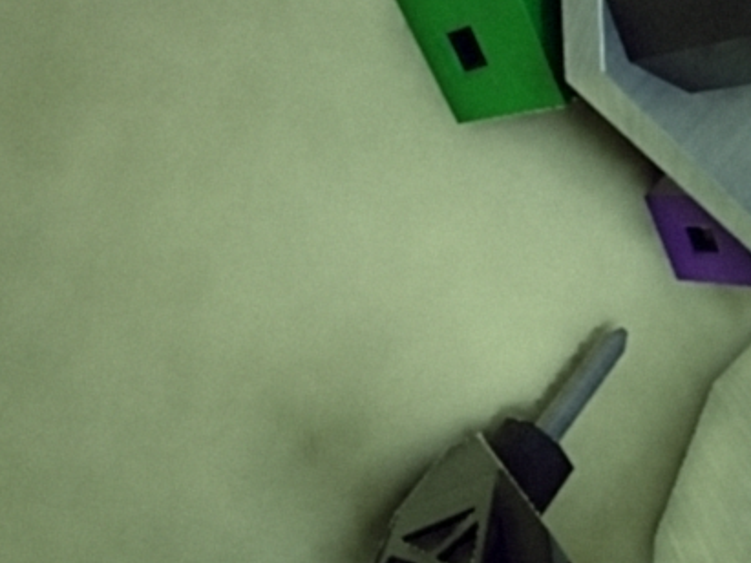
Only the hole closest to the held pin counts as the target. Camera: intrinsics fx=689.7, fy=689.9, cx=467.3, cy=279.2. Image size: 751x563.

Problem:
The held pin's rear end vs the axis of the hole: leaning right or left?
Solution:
right

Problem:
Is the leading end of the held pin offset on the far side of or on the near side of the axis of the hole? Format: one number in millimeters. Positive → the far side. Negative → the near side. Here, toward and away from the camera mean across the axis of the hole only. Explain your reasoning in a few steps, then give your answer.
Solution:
Leading end at x=624, y=330, hole at x=701, y=241
Gap along the axis ≈ 25.4 mm
Pushed straight in, it lands at x=693, y=252
Its miss has a component of 14.2 px to the far side
Scale that way ≈ 3.37 px/mm
Offset = 14.2 / 3.37 = 4.2 mm
Final answer: 4.2
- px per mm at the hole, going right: 5.1
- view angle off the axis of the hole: 48°
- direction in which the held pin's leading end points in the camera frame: [0.61, -0.64, 0.47]
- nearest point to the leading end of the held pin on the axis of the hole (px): x=630, y=319
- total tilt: 4°
